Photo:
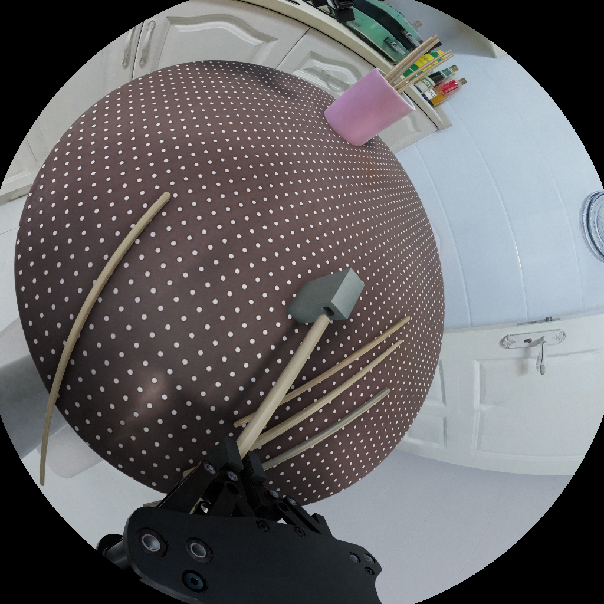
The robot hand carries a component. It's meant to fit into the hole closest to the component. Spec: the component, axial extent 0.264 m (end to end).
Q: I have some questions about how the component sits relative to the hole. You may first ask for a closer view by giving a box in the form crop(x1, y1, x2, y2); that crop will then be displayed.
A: crop(260, 280, 360, 380)
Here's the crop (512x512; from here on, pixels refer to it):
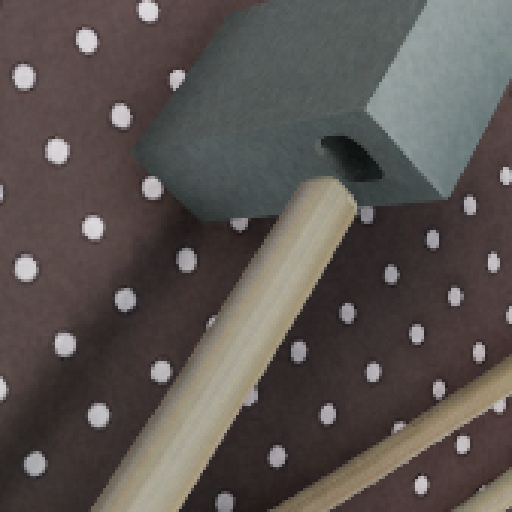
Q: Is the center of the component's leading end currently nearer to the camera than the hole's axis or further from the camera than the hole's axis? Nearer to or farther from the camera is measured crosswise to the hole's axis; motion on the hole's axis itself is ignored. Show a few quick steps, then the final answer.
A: Leading end at (333,190), hole at (347,159)
Gap along the axis ≈ 6.3 mm
Pushed straight in, it lands at (357,150)
Its miss has a component of 12.6 px nearer to the camera
Scale that way ≈ 4.0 px/mm
Offset = 12.6 / 4.0 = 3.2 mm
So: Nearer
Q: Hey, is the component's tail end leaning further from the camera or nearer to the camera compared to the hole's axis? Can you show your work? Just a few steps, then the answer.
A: Leading end at (333,190)
30 mm back along its center line: (209,392)
If it were straight, that would be at (205,401)
The difference has a component of 8.5 px nearer to the camera
At about 2.43 px/mm, that's 8.5 / 2.43 = 3.5 mm
Its tail end leans asin(3.5 / 30) = 7° that way, so its leading end points further from the camera
So: Nearer
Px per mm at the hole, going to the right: 8.1
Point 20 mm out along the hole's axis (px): (269,289)
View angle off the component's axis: 56°
